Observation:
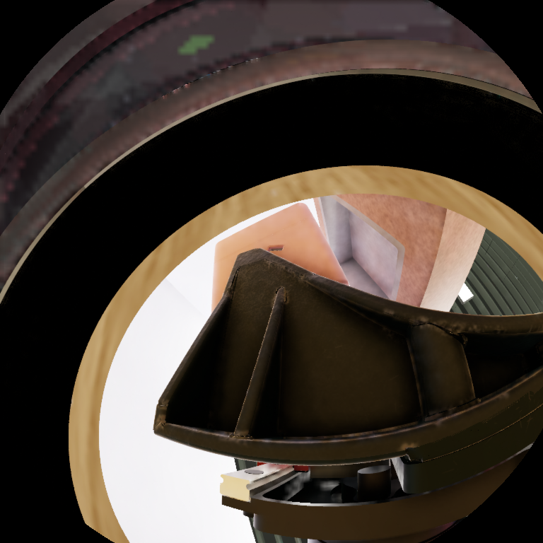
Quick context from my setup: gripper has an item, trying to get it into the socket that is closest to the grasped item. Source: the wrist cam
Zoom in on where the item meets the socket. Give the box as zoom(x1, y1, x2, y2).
zoom(220, 120, 450, 350)
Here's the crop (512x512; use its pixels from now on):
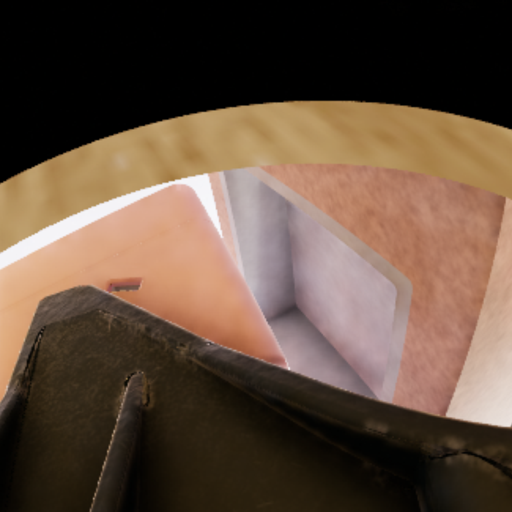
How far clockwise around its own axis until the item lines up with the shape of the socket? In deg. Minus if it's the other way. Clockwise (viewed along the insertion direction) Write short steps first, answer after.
Across its leading end, its midline runs from (223, 259) to (305, 432)
Matched to the socket, that would run from (224, 262) to (305, 430)
So it's rolled about 2° clockwise
Final answer: -2
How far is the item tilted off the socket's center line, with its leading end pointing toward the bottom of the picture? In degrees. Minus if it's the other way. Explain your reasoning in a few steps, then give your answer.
Leading end at (259, 332)
10 mm back along its center line: (221, 348)
If it were straight, that would be at (223, 350)
The difference has a component of 2.1 px toward the top of the picture
At about 4.21 px/mm, that's 2.1 / 4.21 = 0.5 mm
Its rear end leans asin(0.5 / 10) = 3° that way, so its leading end points toward the bottom of the picture
Final answer: 3
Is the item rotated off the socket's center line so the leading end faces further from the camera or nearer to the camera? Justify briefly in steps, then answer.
If it were straight, the item would be seen about 74° from end-on
It's seen about 86° from end-on
Its rear end leans 86 - 74 = 12° further from the camera, so its leading end points nearer to the camera
Final answer: nearer
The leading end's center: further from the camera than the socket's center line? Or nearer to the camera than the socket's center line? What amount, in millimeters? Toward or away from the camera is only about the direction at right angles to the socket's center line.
0.5 mm further
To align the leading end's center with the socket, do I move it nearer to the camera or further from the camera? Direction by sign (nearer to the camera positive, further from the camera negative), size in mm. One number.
0.5
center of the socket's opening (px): (300, 314)
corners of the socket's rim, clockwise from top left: (218, 151), (397, 287), (363, 473), (253, 327)
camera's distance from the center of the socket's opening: 11.9 cm
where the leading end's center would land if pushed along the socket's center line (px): (298, 312)
